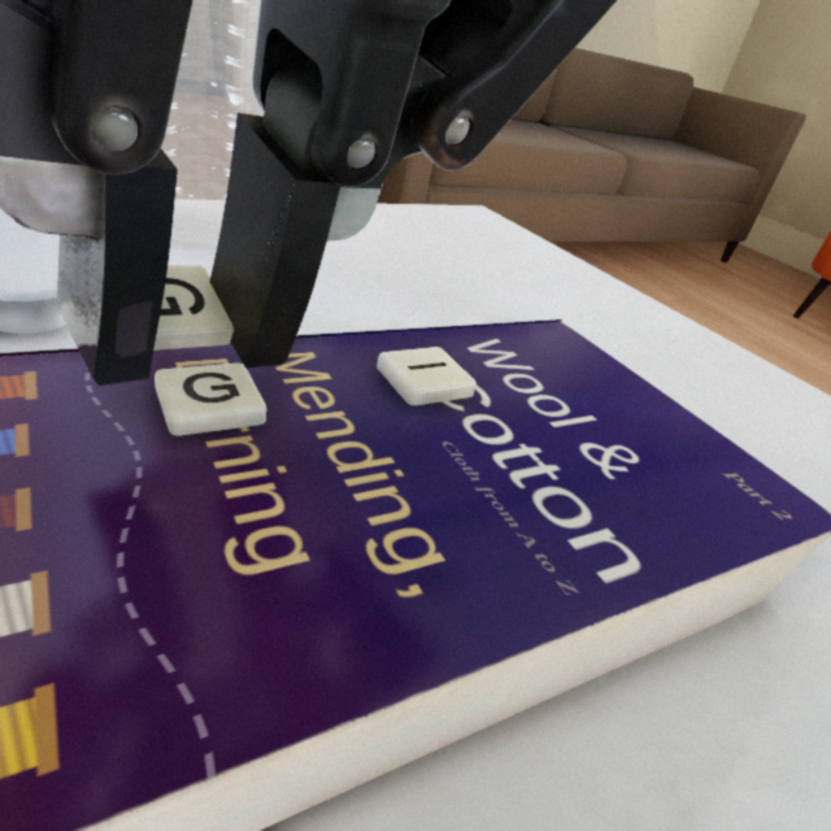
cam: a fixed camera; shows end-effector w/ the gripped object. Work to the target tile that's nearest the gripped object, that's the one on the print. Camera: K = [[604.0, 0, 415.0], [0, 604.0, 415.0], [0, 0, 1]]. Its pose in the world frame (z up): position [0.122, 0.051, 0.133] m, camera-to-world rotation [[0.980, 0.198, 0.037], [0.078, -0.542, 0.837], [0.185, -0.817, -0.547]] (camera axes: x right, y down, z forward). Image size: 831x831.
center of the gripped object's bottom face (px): [168, 313]
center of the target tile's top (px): [210, 387]
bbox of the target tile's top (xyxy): [152, 360, 269, 419]
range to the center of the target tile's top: 13.3 cm
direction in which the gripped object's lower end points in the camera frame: [-0.42, 0.62, 0.66]
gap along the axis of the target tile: 15.2 mm
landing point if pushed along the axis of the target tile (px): [171, 379]
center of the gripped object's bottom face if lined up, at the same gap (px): [210, 321]
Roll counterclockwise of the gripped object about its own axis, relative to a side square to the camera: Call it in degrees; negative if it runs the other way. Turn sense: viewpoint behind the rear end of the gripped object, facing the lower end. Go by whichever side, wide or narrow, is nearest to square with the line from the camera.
24
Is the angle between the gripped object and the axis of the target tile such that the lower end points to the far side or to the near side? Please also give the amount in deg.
far side, 16°
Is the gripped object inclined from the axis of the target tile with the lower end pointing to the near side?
no
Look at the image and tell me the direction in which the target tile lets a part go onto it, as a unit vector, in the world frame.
[0.00, 0.00, -1.00]
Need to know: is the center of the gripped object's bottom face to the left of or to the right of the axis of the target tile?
left
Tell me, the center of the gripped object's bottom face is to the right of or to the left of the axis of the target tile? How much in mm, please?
left, 7.5 mm
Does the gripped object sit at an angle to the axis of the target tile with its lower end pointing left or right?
left
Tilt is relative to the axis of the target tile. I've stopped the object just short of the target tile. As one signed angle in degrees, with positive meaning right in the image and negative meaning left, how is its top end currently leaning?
10°
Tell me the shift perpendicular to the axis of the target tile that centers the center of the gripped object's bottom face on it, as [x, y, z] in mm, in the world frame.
[8.1, -0.1, 0.0]
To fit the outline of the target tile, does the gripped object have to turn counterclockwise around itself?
no
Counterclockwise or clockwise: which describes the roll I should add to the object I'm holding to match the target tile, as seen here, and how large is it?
Clockwise, 8°.
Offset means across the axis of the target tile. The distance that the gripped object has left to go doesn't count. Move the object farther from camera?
No
